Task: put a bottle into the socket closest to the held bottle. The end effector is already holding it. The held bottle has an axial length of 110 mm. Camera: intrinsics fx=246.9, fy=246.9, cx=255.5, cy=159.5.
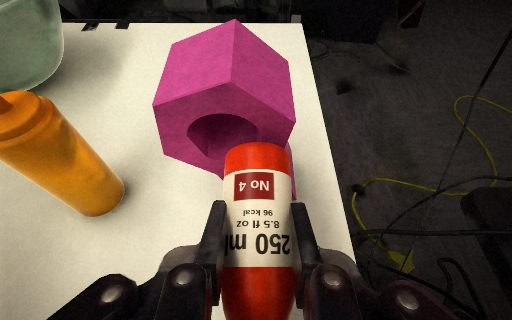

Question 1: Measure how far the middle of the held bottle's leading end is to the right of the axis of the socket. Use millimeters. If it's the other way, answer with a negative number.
16.9
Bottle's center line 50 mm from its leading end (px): (258, 258)
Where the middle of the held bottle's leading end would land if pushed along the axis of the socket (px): (257, 147)
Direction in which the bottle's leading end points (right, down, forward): [-0.01, -0.92, 0.40]
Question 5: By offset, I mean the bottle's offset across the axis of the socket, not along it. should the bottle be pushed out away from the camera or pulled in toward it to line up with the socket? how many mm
pulled in toward the camera, 5.2 mm
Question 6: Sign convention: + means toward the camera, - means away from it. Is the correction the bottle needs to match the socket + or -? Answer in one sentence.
The correction is +.
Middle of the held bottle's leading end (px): (257, 153)
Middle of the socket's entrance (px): (224, 140)
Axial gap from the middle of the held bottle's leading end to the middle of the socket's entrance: 4.2 mm
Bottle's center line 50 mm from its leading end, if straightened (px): (258, 255)
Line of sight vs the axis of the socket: 51 degrees
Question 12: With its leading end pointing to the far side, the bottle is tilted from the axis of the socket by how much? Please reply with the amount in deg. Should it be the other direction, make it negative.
-11
